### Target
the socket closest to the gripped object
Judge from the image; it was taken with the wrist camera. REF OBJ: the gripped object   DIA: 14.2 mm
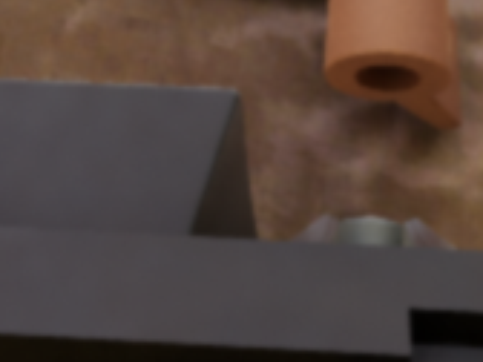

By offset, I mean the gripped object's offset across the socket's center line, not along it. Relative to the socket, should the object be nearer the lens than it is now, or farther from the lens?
Farther
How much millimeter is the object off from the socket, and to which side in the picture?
3 mm to the left
